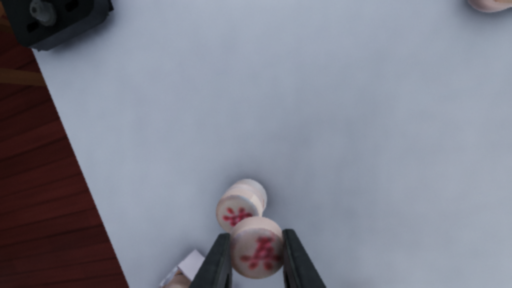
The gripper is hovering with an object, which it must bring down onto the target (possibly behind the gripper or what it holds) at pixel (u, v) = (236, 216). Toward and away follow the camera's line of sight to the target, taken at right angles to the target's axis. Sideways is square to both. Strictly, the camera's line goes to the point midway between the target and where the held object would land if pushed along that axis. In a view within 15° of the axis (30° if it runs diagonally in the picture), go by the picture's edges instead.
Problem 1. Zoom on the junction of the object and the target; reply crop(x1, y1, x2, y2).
crop(140, 98, 330, 288)
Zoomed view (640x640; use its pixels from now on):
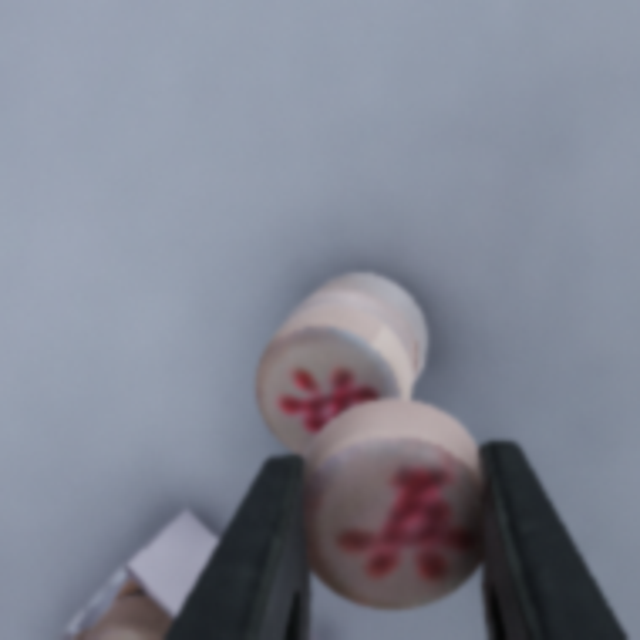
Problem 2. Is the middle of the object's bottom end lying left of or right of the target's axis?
Right
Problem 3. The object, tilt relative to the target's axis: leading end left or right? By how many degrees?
Left, 10°
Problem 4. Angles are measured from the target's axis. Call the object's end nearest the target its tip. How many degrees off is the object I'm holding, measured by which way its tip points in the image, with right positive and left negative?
-10°
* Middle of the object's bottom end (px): x=393, y=478
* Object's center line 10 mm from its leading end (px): x=393, y=528
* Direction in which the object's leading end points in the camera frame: [0.00, -0.18, 0.98]
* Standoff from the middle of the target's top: 15 mm
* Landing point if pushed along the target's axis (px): x=410, y=420
